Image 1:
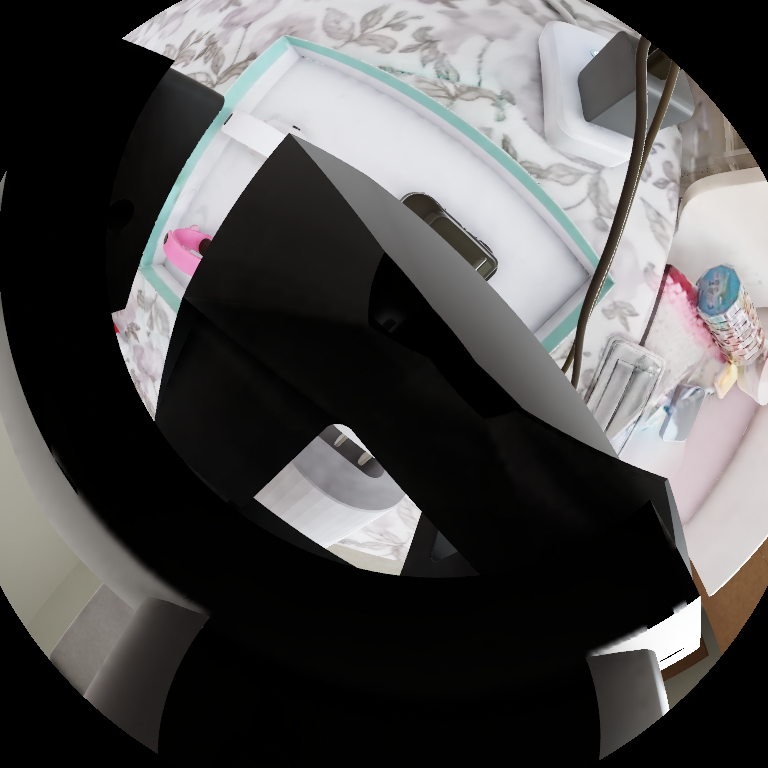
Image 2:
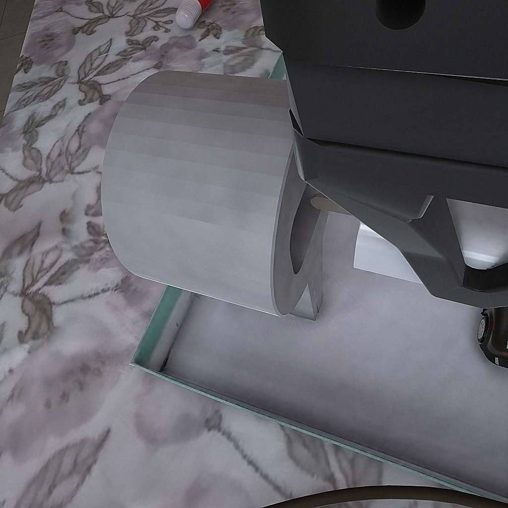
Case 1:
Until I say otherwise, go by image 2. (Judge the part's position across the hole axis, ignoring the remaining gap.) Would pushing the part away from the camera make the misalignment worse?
No
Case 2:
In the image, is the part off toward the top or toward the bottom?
Top
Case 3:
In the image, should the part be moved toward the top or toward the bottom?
Bottom
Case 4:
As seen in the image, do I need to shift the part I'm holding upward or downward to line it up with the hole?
downward
